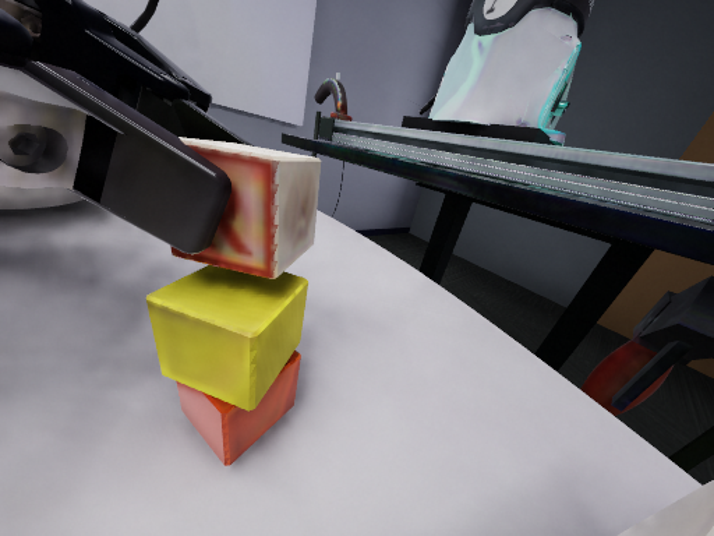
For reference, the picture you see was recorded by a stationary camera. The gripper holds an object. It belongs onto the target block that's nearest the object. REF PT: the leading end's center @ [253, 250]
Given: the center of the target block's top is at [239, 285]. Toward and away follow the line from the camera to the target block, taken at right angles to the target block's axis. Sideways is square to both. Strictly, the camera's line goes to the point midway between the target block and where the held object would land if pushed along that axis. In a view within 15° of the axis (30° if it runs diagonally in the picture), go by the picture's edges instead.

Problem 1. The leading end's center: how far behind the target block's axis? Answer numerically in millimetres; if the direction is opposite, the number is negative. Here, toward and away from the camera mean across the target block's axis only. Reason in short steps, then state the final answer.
Leading end at [253, 250], target block at [239, 285]
Gap along the axis ≈ 6.6 mm
Pushed straight on, it lands at [253, 268]
Its miss has a component of 16.4 px away from the viewer
Scale that way ≈ 1.68 px/mm
Offset = 16.4 / 1.68 = 9.8 mm
=> 9.8
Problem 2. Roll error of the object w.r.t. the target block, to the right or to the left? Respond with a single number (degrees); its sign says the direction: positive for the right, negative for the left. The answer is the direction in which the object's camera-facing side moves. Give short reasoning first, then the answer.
Across its leading end, its midline runs from [209, 240] to [299, 260]
Matched to the target block, that would run from [211, 239] to [297, 261]
So it's rolled about 4° to the right
=> 4
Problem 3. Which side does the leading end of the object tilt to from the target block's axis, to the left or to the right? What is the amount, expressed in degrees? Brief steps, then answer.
Leading end at [253, 250]
20 mm back along its center line: [251, 182]
If it were straight, that would be at [254, 183]
The difference has a component of 2.8 px to the left
At about 4.0 px/mm, that's 2.8 / 4.0 = 0.7 mm
Its rear end leans asin(0.7 / 20) = 2° that way, so its leading end points to the right
=> 2° right
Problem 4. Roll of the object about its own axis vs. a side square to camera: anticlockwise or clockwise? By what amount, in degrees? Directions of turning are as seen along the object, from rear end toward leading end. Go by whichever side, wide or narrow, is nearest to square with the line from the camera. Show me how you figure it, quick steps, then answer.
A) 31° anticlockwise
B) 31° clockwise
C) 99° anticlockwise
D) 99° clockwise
Across its leading end, its midline runs from [209, 240] to [299, 260]
Square to the camera, that would run from [196, 250] to [301, 250]
So it's rolled about 31° clockwise
=> B
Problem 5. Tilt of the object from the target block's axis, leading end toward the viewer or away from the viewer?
toward
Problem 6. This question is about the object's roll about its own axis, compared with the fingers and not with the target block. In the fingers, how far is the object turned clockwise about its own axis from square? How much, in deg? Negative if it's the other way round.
7
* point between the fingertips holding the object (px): [252, 205]
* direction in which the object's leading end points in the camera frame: [-0.15, 0.89, 0.42]
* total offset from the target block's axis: 10.4 mm
